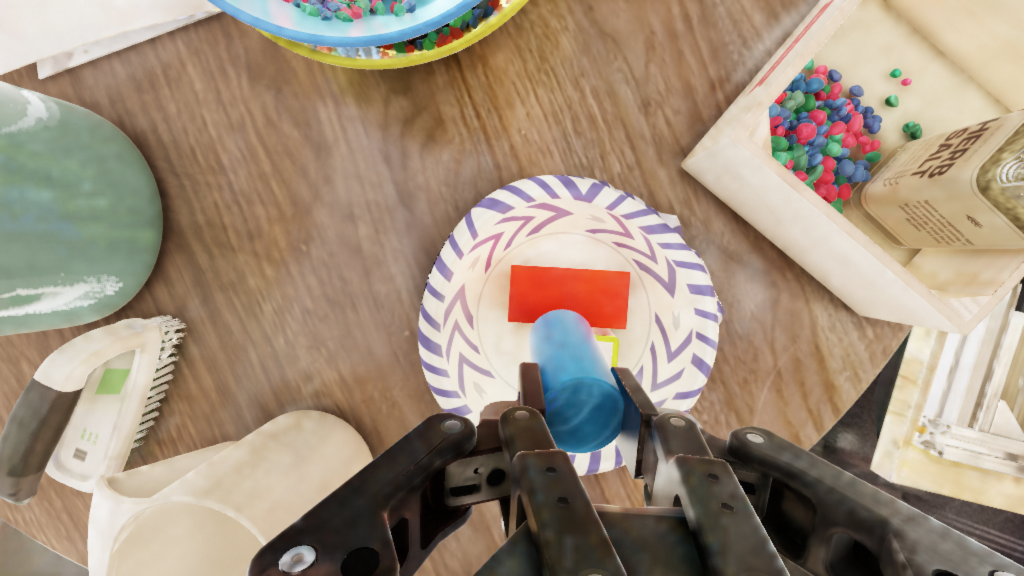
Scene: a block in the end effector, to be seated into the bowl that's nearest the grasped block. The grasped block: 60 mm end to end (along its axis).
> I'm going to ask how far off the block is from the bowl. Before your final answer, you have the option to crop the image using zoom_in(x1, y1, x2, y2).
zoom_in(330, 56, 850, 576)
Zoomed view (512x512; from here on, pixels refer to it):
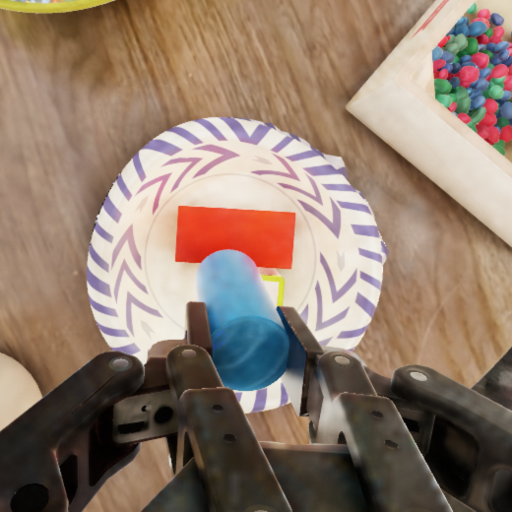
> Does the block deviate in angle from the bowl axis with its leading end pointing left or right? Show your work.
Leading end at (227,278)
50 mm back along its center line: (243,338)
If it were straight, that would be at (236,306)
The difference has a component of 8.2 px right
At about 2.86 px/mm, that's 8.2 / 2.86 = 2.9 mm
Its rear end leans asin(2.9 / 50) = 3° that way, so its leading end points left
Answer: left
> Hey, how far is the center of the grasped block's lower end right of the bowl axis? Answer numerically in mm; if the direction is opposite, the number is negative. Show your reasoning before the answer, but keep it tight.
Leading end at (227,278), bowl at (230,271)
Gap along the axis ≈ 18.7 mm
Pushed straight in, it lands at (224,271)
Its miss has a component of 5.5 px left
Scale that way ≈ 1.99 px/mm
Offset = 5.5 / 1.99 = 2.8 mm
Answer: -2.8
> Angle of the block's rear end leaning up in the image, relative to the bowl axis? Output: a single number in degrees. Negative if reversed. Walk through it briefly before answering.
Leading end at (227,278)
50 mm back along its center line: (243,338)
If it were straight, that would be at (236,306)
The difference has a component of 33.8 px down in the image
At about 2.79 px/mm, that's 33.8 / 2.79 = 12.1 mm
Its rear end leans asin(12.1 / 50) = 14° that way, so its leading end points up in the image
Answer: -14
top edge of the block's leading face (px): (228,249)
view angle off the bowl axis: 11°
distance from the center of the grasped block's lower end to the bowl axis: 2.8 mm
